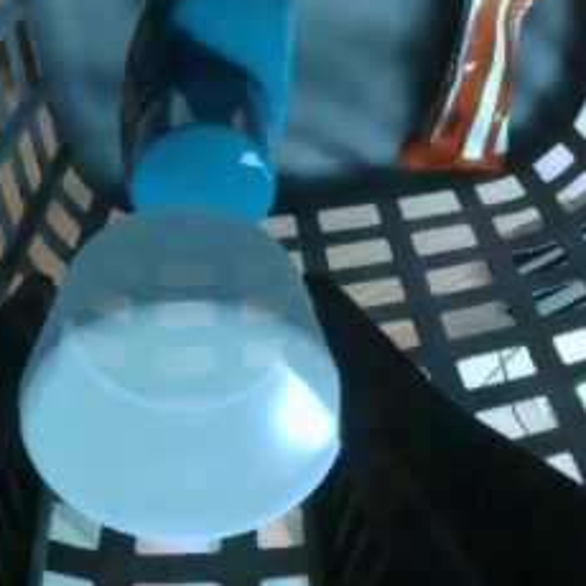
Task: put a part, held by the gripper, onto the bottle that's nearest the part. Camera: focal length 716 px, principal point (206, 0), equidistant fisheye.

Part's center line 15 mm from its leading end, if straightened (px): (179, 398)
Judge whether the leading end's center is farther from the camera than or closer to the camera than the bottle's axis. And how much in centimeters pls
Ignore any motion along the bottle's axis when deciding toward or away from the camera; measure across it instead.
0.18 cm closer
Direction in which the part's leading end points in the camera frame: [-0.02, -0.05, 1.00]
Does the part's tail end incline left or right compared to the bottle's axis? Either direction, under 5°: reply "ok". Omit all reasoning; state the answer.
ok
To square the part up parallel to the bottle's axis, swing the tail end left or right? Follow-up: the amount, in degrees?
1° left
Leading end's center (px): (183, 316)
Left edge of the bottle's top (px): (129, 189)
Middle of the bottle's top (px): (203, 192)
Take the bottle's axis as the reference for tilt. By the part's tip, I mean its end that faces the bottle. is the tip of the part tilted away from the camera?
yes
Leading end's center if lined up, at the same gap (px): (201, 326)
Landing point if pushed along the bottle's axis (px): (189, 182)
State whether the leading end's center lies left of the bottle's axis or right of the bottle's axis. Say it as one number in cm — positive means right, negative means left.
-0.24
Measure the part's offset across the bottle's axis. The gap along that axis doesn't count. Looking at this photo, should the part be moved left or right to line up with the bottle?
It should be moved right.
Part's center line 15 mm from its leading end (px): (182, 376)
